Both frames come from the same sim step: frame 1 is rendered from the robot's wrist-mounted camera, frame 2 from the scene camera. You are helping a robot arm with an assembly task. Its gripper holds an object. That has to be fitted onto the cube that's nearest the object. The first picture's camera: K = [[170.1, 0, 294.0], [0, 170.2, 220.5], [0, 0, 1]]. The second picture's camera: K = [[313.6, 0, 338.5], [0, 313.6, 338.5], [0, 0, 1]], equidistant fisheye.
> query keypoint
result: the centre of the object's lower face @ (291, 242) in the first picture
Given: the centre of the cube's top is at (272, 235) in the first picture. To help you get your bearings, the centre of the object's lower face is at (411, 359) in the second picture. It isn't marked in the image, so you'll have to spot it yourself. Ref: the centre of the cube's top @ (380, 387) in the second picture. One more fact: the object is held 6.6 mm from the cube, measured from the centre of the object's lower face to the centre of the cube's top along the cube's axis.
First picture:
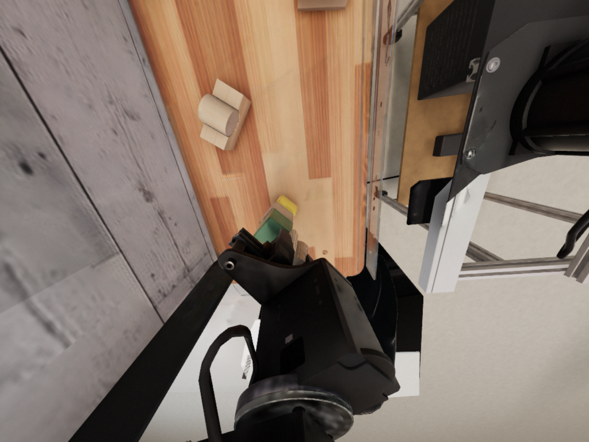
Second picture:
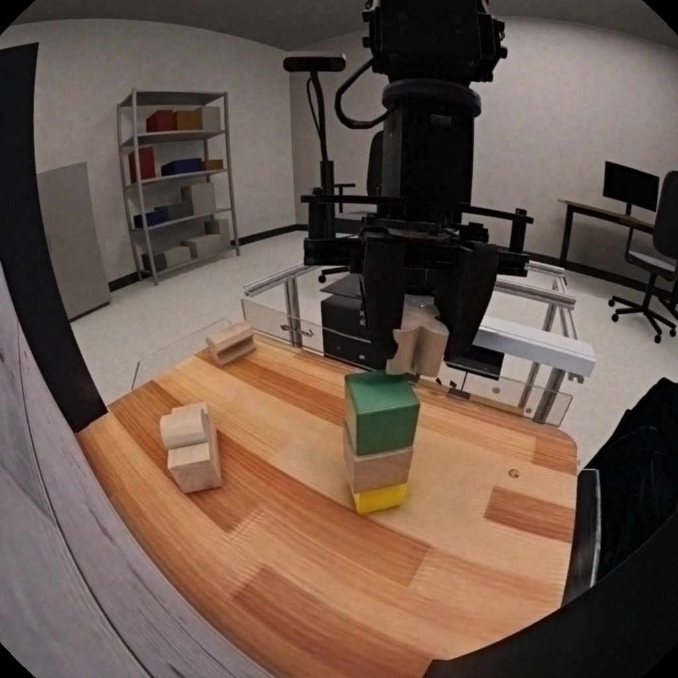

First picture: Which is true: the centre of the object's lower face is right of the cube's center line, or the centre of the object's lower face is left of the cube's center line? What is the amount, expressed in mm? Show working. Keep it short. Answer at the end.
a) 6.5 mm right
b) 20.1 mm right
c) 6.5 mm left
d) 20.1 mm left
Leading end at (291, 242), cube at (272, 235)
Gap along the axis ≈ 6.6 mm
Pushed straight on, it lands at (291, 239)
Its miss has a component of 19.9 px right
Scale that way ≈ 0.99 px/mm
Offset = 19.9 / 0.99 = 20.1 mm
So: b
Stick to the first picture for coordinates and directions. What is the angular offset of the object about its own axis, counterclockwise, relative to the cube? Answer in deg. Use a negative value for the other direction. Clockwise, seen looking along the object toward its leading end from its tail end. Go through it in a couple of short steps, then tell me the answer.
Across its leading end, its midline runs from (281, 247) to (301, 237)
Matched to the cube, that would run from (283, 249) to (299, 235)
So it's rolled about 16° clockwise
So: -16
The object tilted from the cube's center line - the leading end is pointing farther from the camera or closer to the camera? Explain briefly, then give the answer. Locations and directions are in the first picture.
If it were straight, the object would be seen about 30° from end-on
It's seen about 37° from end-on
Its tail end leans 37 - 30 = 7° farther from the camera, so its leading end points closer to the camera
So: closer
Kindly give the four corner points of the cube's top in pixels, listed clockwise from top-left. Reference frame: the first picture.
(269, 216), (292, 234), (274, 252), (252, 236)
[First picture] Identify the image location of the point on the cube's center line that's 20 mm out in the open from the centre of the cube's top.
(268, 245)
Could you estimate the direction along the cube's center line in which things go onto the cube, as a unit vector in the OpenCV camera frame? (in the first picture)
[0.04, -0.39, 0.92]
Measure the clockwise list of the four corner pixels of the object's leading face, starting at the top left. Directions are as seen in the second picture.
(385, 342), (432, 346), (439, 378), (385, 375)
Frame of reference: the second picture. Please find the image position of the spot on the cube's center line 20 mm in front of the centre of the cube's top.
(382, 349)
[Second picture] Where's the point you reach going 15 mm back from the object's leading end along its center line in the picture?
(415, 334)
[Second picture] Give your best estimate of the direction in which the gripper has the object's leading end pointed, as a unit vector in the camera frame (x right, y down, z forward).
[-0.01, 0.81, 0.59]
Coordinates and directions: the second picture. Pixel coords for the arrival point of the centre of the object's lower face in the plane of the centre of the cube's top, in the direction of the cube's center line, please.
(409, 371)
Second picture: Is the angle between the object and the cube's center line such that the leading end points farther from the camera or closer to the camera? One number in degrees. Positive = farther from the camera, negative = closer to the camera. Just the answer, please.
7
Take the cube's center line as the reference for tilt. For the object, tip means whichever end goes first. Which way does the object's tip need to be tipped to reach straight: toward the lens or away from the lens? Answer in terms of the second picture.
Toward the lens, by 7°.
